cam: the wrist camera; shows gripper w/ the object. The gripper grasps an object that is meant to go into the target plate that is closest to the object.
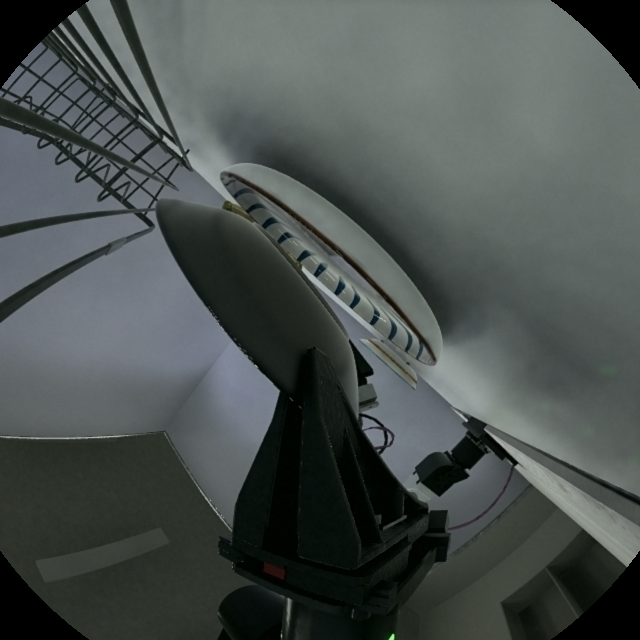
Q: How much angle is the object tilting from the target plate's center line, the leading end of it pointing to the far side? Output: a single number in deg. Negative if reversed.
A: 4

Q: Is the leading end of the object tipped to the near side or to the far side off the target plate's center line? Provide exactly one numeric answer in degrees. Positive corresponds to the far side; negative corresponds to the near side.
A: 4

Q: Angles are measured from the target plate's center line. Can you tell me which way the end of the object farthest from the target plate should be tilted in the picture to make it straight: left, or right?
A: Right

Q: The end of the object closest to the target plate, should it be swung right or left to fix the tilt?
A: It should be swung left.
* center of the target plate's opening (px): (323, 273)
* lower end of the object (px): (301, 281)
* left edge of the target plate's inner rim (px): (229, 192)
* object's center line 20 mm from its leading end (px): (278, 299)
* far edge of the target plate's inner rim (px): (316, 278)
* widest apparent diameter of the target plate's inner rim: 276 px
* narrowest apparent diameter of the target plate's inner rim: 31 px
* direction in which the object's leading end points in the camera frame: [0.77, -0.64, 0.04]
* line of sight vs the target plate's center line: 85 degrees
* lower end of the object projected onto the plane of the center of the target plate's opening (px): (315, 264)
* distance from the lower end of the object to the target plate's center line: 1.24 cm
